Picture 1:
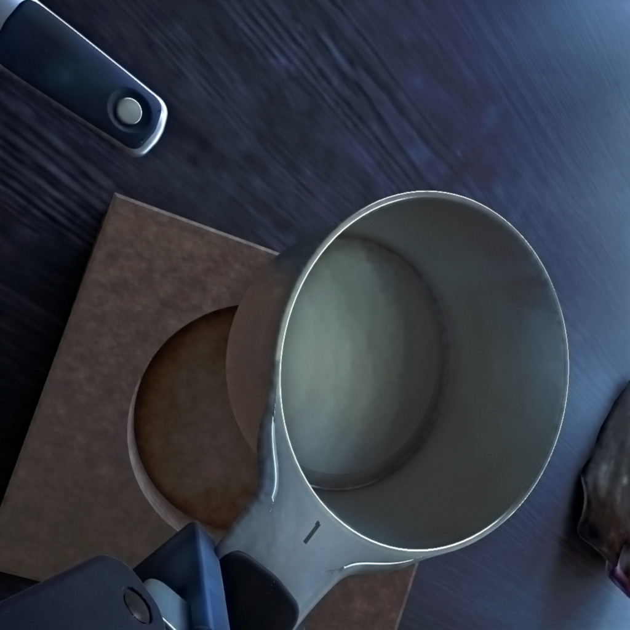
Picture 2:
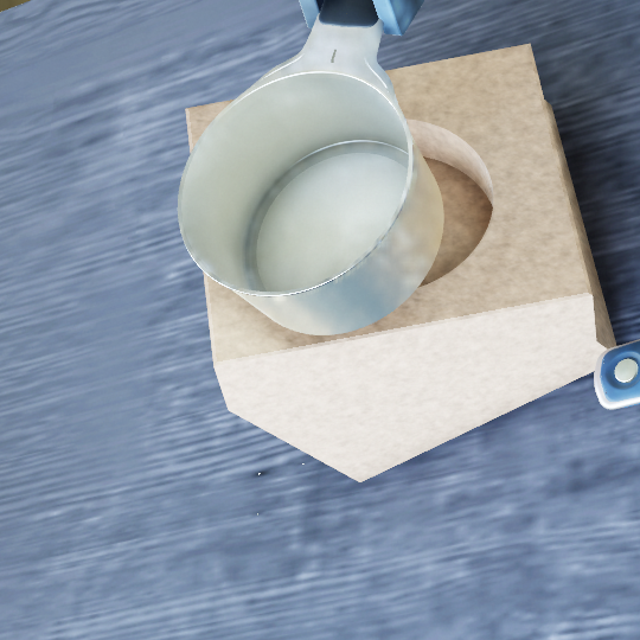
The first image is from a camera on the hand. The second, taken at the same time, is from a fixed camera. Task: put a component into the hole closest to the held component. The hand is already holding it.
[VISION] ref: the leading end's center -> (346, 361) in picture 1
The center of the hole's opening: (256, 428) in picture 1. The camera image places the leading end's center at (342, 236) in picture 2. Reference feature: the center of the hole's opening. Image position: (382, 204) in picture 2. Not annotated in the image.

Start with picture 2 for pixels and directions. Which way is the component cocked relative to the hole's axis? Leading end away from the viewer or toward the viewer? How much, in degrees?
away, 6°
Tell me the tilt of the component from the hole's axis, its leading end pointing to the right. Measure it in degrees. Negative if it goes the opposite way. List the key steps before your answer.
Leading end at (342, 236)
30 mm back along its center line: (310, 198)
If it were straight, that would be at (330, 185)
The difference has a component of 23.2 px to the left
At about 2.88 px/mm, that's 23.2 / 2.88 = 8.1 mm
Its back end leans asin(8.1 / 30) = 16° that way, so its leading end points to the right
Answer: +16
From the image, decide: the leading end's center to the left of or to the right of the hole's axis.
left
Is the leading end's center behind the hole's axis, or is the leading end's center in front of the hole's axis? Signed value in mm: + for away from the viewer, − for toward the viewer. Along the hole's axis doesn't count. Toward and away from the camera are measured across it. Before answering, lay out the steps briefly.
Leading end at (342, 236), hole at (382, 204)
Gap along the axis ≈ 24.6 mm
Pushed straight in, it lands at (352, 276)
Its miss has a component of 64.3 px toward the viewer
Scale that way ≈ 2.15 px/mm
Offset = 64.3 / 2.15 = 29.9 mm
Answer: -29.9
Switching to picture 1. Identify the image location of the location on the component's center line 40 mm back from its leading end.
(428, 370)
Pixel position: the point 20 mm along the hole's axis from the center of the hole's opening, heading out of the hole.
(263, 440)
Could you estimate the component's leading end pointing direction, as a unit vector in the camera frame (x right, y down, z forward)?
[-0.46, 0.01, 0.89]
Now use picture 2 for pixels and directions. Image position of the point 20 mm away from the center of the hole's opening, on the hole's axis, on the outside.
(376, 171)
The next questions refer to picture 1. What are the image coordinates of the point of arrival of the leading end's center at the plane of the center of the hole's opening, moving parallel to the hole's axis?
(329, 356)
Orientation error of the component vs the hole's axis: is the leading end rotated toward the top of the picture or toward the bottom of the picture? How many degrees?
down, 1°
